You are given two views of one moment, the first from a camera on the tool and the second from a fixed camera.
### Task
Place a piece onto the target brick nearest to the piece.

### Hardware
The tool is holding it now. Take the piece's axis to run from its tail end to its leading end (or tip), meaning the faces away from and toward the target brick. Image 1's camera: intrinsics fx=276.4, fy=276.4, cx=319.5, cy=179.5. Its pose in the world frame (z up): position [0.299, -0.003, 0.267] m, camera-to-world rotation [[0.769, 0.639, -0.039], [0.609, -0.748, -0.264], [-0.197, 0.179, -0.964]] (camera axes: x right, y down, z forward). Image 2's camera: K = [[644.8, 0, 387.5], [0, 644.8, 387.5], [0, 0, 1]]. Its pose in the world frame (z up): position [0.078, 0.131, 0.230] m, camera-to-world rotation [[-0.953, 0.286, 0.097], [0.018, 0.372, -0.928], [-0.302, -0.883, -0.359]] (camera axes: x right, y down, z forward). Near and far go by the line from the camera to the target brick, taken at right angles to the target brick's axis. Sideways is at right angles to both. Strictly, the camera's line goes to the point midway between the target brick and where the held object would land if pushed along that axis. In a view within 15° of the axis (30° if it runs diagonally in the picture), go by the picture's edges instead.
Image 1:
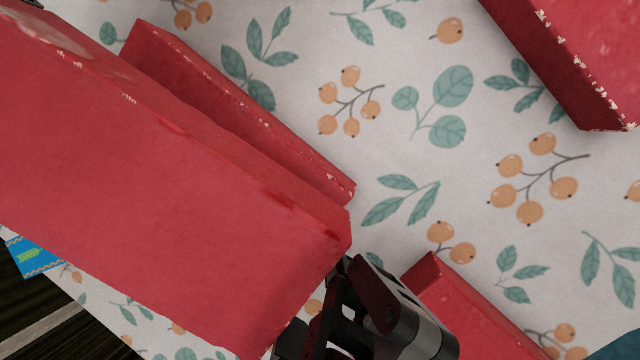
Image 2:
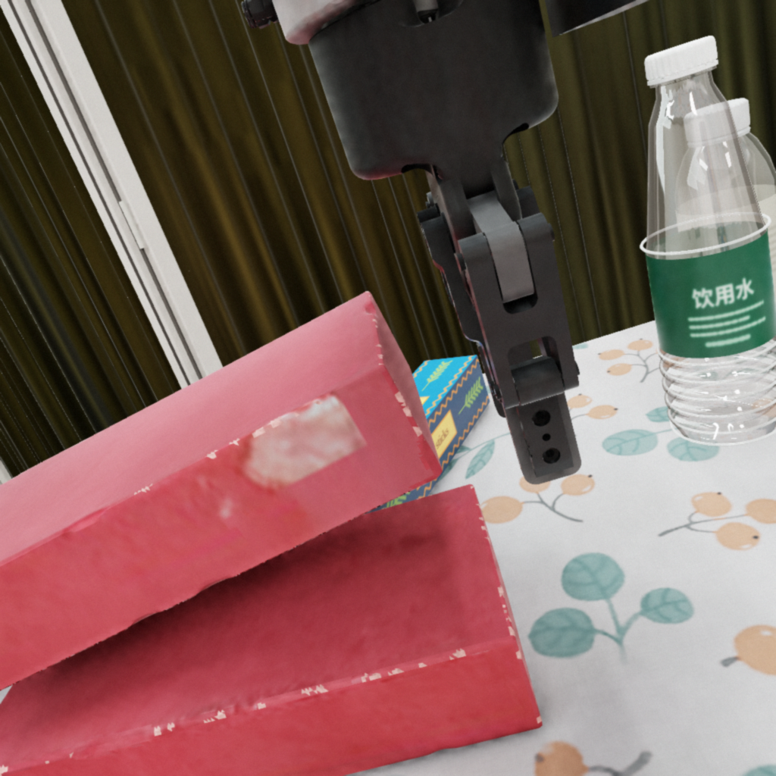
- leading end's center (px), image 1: (173, 182)
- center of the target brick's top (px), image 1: (208, 157)
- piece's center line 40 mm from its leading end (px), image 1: (136, 201)
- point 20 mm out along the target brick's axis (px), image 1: (193, 159)
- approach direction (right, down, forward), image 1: [0.20, -0.18, 0.96]
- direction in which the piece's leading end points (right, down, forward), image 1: [0.06, -0.27, 0.96]
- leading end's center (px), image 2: (196, 527)
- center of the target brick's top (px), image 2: (244, 612)
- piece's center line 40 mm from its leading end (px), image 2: (144, 460)
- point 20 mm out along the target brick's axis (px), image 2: (228, 579)
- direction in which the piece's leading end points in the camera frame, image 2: [0.46, 0.82, 0.35]
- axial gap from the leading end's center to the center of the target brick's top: 43.9 mm
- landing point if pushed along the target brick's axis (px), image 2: (233, 600)
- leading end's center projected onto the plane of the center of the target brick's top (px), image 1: (208, 173)
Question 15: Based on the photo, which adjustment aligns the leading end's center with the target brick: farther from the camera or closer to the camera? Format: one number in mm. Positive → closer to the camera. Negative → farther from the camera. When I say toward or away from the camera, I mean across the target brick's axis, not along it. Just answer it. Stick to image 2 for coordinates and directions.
14.3
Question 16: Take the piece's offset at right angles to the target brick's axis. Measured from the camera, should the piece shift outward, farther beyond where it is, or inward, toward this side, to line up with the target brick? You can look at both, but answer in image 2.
Inward
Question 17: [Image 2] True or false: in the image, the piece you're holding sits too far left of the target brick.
True
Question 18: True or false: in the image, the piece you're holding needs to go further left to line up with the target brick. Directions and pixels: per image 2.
False
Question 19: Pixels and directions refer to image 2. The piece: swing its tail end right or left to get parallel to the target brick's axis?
right
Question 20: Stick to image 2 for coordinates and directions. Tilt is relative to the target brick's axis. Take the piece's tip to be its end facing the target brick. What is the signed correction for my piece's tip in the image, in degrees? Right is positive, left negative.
-9°
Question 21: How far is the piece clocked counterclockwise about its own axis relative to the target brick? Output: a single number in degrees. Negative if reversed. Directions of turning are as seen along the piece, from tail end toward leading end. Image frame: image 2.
3
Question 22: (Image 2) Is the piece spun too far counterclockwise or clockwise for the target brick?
Counterclockwise
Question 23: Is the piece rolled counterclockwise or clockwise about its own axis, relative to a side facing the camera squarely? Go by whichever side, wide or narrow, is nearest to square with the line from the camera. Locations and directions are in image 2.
clockwise
